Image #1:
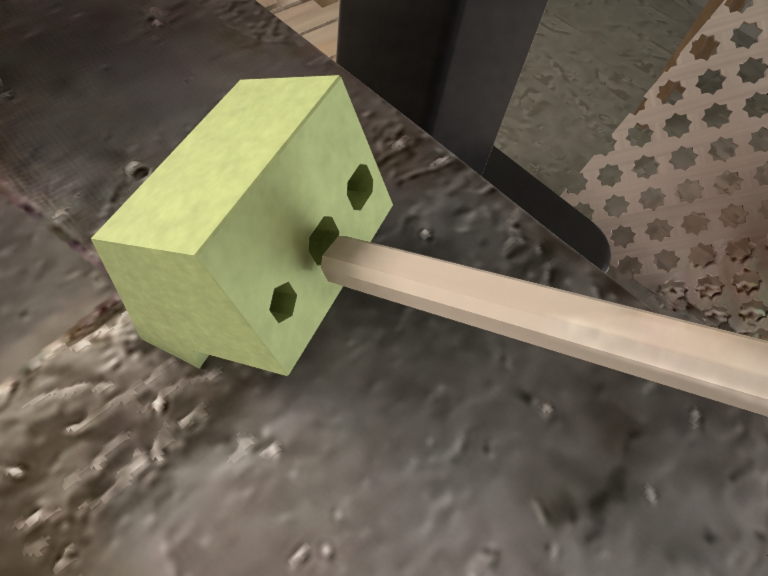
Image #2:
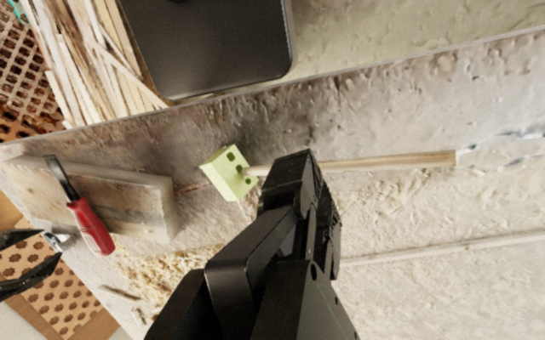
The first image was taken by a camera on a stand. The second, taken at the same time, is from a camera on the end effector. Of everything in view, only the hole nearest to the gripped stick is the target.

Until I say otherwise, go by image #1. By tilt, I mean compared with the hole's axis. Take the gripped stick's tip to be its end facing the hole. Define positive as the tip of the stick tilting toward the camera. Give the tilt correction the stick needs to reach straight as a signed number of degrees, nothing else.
3
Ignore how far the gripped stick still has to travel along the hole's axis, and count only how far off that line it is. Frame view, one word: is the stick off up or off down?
down
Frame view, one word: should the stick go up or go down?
up
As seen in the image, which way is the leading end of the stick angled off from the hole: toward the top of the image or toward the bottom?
top
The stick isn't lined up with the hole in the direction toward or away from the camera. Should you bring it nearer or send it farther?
Farther
